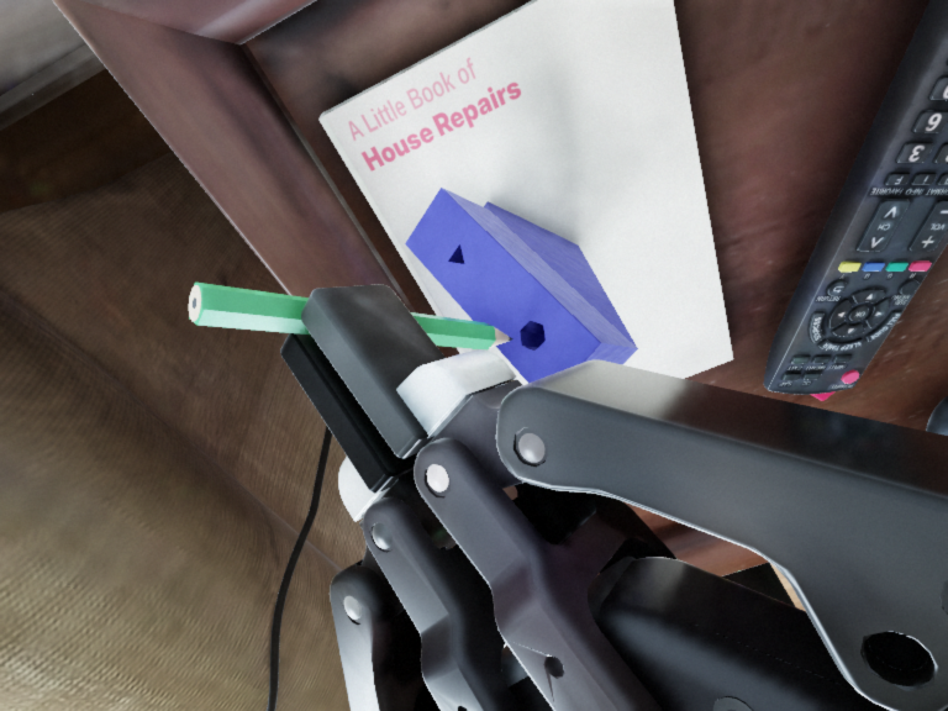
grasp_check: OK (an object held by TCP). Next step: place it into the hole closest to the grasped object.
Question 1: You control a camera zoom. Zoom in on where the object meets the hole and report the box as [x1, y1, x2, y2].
[420, 250, 570, 400]
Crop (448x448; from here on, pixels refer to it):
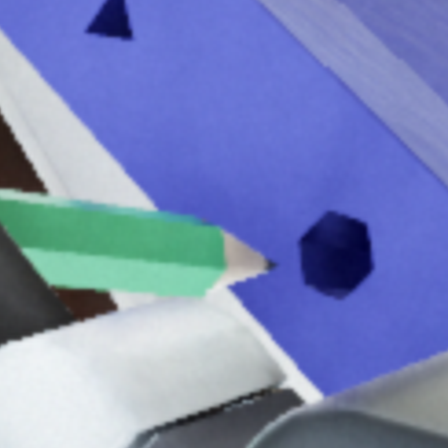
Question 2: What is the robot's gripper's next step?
Swing the object's back end 8° closer to the camera, pivoting on its leading end. Move the object 2 mm up in the image and 6 mm closer to the camera. Then guide it straight in.
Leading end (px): [276, 265]
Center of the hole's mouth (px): [335, 255]
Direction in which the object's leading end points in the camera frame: [0.70, 0.05, 0.71]
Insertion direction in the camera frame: [0.59, 0.04, 0.81]
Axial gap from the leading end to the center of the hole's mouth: 1 mm
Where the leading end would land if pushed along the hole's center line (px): [283, 266]
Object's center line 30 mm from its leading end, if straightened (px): [85, 241]
